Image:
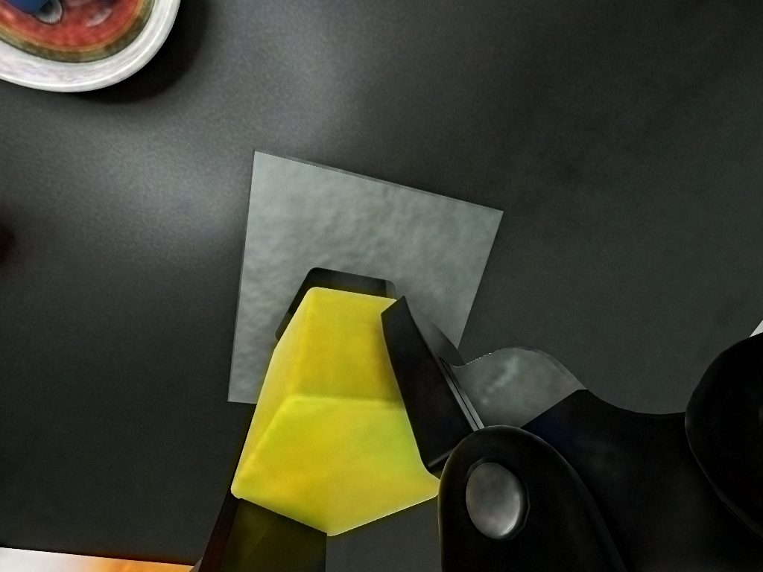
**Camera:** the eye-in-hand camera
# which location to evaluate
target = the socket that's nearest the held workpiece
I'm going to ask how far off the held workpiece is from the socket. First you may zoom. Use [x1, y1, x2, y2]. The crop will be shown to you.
[170, 222, 520, 572]
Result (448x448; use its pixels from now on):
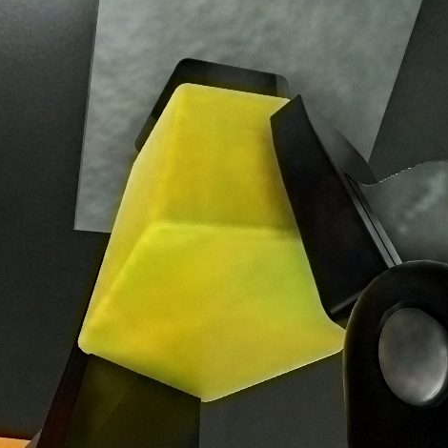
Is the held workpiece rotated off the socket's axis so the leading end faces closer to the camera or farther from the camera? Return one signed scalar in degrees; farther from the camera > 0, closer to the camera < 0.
-8
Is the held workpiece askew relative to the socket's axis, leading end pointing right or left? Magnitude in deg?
right, 1°
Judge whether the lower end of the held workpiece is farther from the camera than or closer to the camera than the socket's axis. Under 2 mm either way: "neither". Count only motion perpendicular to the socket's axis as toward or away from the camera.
neither
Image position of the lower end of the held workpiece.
(224, 155)
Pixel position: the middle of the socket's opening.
(222, 134)
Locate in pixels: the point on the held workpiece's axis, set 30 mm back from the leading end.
(228, 264)
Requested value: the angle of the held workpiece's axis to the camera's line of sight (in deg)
36°
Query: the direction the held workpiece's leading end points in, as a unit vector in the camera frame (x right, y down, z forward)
[-0.13, -0.43, 0.89]
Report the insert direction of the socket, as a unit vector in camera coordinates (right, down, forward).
[-0.14, -0.30, 0.94]
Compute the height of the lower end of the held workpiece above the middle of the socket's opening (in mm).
12.2 mm
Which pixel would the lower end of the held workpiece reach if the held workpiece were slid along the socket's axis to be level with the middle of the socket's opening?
(222, 132)
